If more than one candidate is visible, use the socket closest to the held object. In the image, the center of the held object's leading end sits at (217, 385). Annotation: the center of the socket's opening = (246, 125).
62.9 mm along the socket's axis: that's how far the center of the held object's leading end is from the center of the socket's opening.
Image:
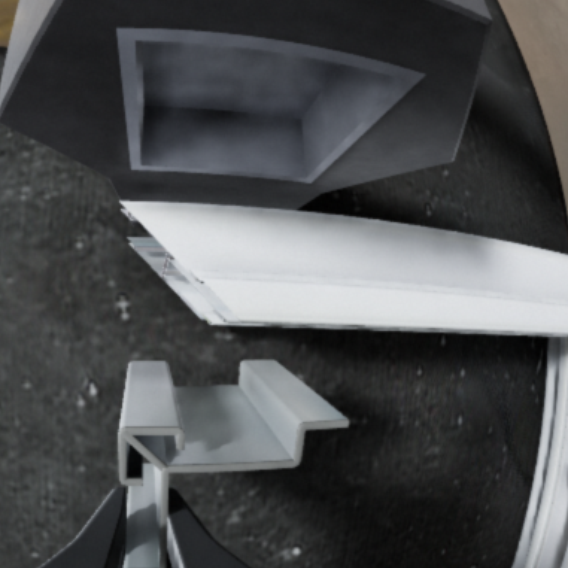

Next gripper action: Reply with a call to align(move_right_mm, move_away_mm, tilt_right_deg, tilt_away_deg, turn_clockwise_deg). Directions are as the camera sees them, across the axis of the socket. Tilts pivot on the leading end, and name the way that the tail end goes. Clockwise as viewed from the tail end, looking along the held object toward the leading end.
align(6.6, -17.6, 0, -10, -1)
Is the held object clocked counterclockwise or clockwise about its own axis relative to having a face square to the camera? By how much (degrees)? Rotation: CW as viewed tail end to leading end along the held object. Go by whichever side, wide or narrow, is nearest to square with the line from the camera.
Clockwise, 10°
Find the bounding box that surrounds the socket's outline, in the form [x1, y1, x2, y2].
[135, 40, 404, 178]
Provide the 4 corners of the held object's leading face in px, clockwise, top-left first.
(128, 360), (274, 359), (349, 420), (117, 427)
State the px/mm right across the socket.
4.2
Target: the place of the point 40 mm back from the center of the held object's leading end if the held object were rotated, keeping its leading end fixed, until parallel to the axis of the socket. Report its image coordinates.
(207, 526)
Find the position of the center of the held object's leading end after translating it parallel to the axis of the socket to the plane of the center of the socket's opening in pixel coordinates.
(221, 154)
